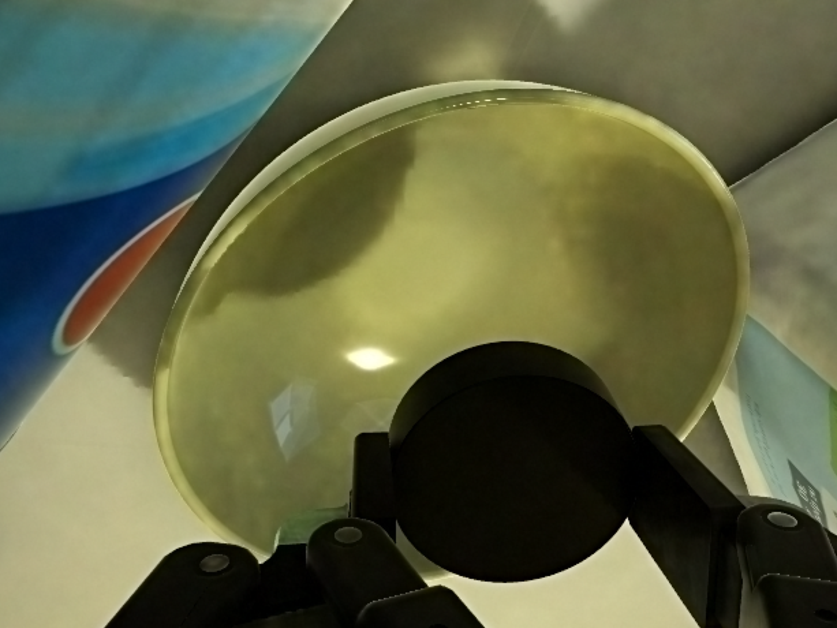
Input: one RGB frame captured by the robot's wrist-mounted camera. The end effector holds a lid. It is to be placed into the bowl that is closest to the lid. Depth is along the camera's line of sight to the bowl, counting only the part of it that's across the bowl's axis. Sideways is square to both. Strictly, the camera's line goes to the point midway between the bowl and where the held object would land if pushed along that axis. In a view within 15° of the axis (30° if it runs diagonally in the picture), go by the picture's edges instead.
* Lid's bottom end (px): x=503, y=443
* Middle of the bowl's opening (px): x=471, y=385
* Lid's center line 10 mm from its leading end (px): x=512, y=472
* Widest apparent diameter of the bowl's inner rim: 603 px
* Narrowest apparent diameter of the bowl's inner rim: 432 px
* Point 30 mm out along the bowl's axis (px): x=520, y=483
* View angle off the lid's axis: 36°
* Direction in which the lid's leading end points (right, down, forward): [-0.04, -0.39, 0.92]
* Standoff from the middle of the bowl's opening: 20 mm
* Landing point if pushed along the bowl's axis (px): x=472, y=382

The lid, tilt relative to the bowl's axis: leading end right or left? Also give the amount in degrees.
6° right

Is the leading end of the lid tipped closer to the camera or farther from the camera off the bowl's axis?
Farther
